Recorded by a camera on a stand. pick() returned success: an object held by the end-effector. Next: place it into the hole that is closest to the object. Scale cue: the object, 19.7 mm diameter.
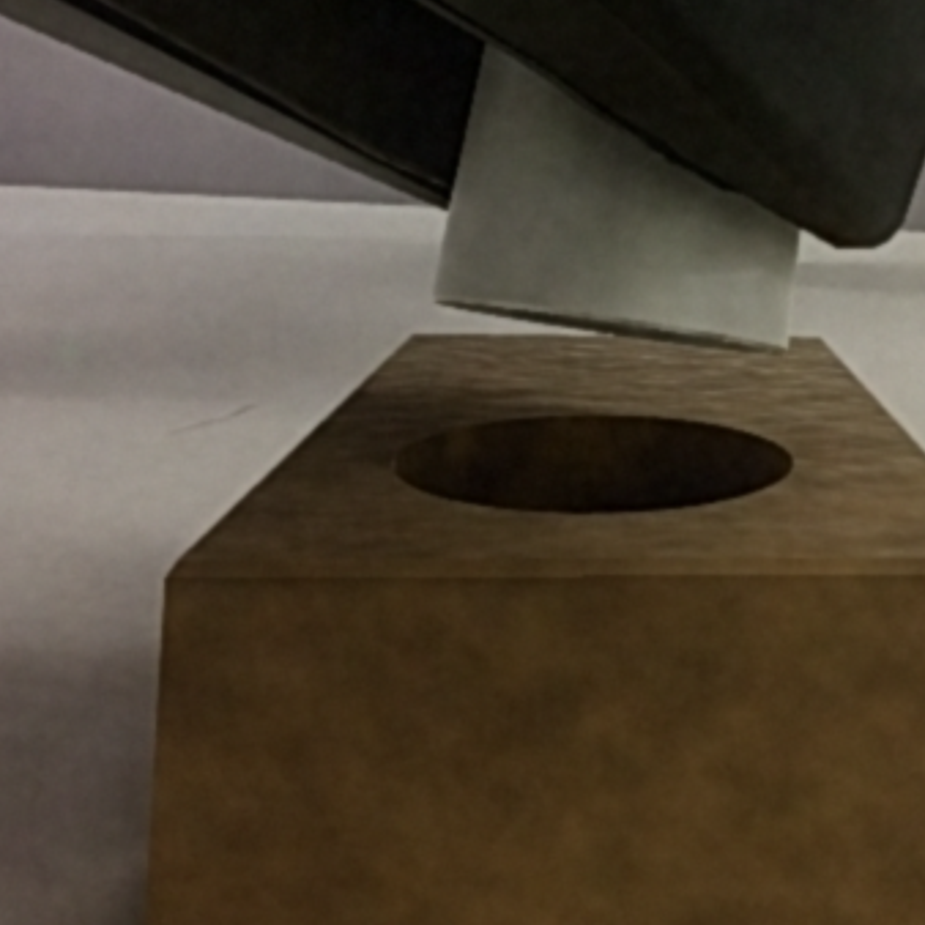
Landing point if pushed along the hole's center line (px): x=605, y=457
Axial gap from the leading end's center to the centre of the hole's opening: 6.9 mm
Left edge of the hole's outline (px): x=394, y=457
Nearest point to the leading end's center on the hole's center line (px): x=599, y=328
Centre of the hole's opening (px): x=595, y=456
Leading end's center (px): x=609, y=328
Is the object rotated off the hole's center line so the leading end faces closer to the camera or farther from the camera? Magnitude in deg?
10° closer
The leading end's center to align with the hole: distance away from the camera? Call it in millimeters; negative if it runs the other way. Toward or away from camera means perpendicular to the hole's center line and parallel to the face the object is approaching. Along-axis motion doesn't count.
0.1
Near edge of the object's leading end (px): x=615, y=322
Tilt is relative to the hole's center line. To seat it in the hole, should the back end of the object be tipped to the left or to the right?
left
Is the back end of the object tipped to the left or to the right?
right
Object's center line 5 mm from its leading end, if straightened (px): x=611, y=237
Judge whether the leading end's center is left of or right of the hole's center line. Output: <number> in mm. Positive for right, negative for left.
0.5
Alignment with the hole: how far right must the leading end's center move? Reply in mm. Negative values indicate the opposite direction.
-0.5
